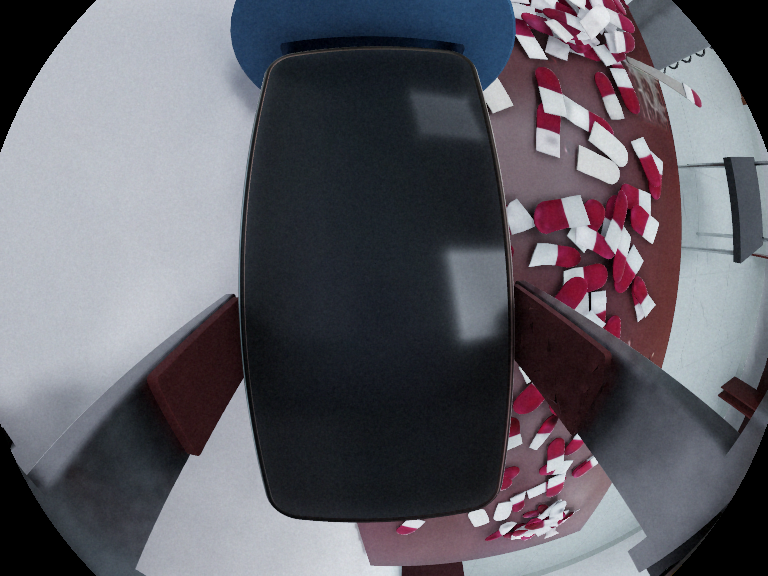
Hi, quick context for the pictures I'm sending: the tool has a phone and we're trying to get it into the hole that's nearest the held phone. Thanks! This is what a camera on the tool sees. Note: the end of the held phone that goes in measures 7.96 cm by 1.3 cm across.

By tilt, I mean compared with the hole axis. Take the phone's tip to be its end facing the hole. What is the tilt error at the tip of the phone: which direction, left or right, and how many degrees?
Left, 2°
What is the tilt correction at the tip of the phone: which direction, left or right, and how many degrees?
Right, 2°
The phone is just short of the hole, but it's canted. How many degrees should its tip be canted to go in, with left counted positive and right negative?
-2°
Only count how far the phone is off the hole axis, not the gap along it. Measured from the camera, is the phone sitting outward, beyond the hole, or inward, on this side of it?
Inward
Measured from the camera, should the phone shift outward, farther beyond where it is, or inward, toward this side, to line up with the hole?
Outward
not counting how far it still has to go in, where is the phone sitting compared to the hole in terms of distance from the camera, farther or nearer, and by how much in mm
nearer, 8 mm
